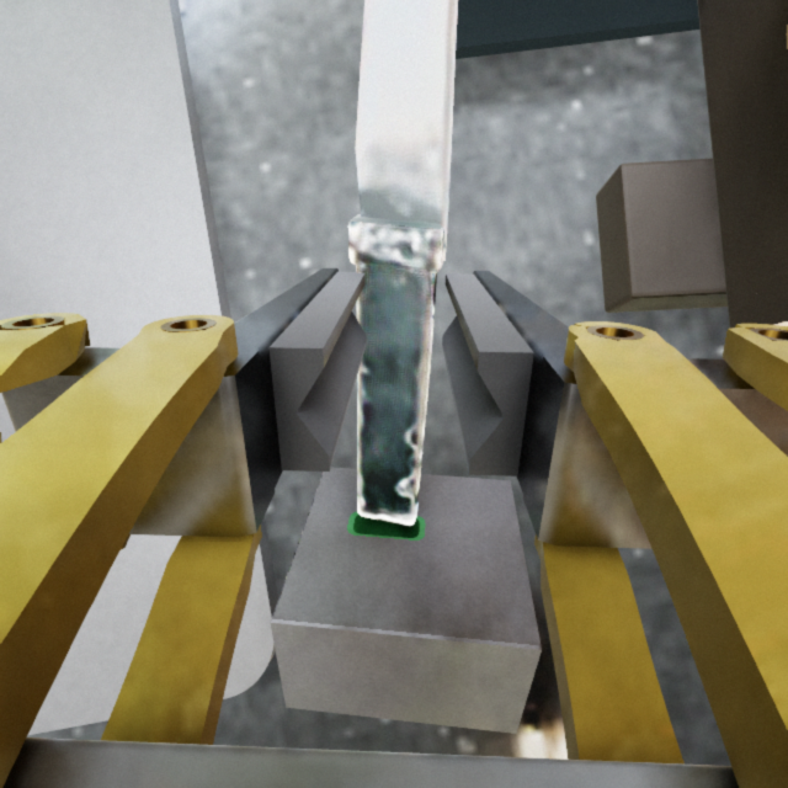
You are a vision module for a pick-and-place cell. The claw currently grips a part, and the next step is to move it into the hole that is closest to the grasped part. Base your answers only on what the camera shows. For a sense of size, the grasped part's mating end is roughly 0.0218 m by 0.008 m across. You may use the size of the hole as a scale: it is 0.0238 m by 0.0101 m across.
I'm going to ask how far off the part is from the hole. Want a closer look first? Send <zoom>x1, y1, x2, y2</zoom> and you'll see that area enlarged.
<zoom>280, 310, 530, 560</zoom>
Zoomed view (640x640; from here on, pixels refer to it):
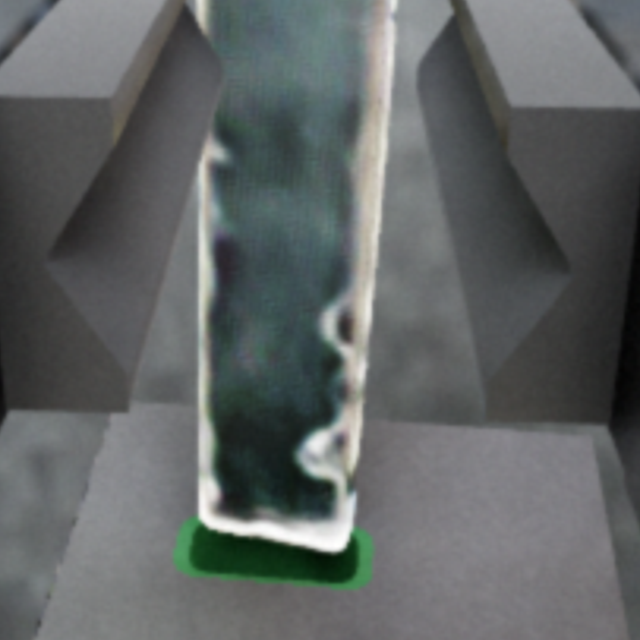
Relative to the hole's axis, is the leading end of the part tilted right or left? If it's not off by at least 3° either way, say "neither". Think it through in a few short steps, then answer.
Leading end at [276, 528]
50 mm back along its center line: [286, 222]
If it were straight, that would be at [280, 225]
The difference has a component of 5.8 px right
At about 8.29 px/mm, that's 5.8 / 8.29 = 0.7 mm
Its rear end leans asin(0.7 / 50) = 1° that way, so its leading end points left
Answer: neither
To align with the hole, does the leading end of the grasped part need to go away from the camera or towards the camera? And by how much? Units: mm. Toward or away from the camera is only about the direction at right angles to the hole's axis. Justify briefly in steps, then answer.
Leading end at [276, 528], hole at [274, 550]
Gap along the axis ≈ 2.2 mm
Pushed straight in, it lands at [276, 540]
Its miss has a component of 10.6 px away from the camera
Scale that way ≈ 5.24 px/mm
Offset = 10.6 / 5.24 = 2.0 mm
Answer: 2.0 mm towards
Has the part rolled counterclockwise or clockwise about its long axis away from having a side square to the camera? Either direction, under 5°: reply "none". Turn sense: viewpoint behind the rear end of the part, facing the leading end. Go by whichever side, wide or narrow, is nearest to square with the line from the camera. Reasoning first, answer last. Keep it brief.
Across its leading end, its midline runs from [205, 515] to [348, 542]
Square to the camera, that would run from [202, 526] to [350, 531]
So it's rolled about 12° clockwise
Answer: Clockwise
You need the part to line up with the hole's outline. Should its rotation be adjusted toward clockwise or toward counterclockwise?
It should be adjusted toward counterclockwise.
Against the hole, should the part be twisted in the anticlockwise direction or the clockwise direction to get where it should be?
anticlockwise
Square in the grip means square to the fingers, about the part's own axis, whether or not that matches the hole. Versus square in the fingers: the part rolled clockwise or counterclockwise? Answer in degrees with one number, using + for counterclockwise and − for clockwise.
-11
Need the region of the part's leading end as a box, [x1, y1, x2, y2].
[197, 497, 353, 562]
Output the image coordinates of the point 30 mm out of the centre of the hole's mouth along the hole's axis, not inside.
[276, 381]
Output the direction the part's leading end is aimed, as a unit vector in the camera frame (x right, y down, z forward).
[-0.03, 0.87, 0.49]
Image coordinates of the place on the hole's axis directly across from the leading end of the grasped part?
[274, 539]
